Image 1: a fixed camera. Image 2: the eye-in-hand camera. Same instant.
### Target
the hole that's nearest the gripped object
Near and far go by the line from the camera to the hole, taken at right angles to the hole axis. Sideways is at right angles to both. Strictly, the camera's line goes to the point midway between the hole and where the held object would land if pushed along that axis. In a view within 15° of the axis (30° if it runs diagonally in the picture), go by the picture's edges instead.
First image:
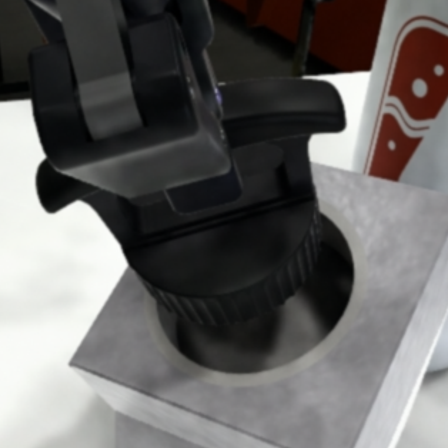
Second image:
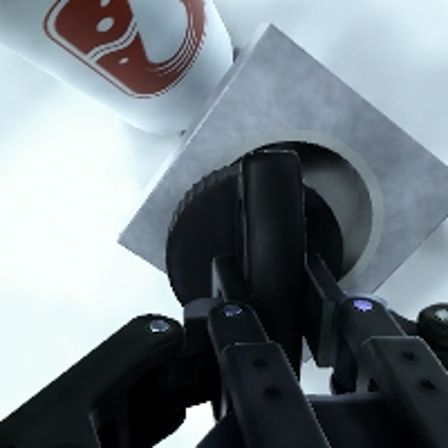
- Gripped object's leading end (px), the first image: [228, 241]
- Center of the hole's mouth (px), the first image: [252, 281]
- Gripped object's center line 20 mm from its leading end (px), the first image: [215, 210]
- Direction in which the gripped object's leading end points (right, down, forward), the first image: [0.16, 0.42, 0.89]
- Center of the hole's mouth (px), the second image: [286, 225]
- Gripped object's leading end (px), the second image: [247, 240]
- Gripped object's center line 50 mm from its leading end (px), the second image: [267, 292]
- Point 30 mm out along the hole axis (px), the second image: [297, 254]
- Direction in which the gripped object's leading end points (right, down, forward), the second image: [-0.05, -0.35, 0.94]
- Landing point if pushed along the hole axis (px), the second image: [247, 237]
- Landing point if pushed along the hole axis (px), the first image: [231, 247]
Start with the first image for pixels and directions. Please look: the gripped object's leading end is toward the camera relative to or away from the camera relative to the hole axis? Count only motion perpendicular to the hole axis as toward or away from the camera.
Away
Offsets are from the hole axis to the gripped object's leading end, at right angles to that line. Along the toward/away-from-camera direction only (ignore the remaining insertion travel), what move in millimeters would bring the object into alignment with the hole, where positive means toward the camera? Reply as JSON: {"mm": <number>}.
{"mm": 17.5}
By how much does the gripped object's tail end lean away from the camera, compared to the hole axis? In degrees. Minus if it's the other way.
-4
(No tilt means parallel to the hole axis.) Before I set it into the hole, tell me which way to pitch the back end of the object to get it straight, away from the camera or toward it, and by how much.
Away from the camera by 4°
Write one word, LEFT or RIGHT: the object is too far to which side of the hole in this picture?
LEFT
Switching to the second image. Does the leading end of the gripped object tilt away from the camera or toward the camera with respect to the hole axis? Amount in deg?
Away, 1°
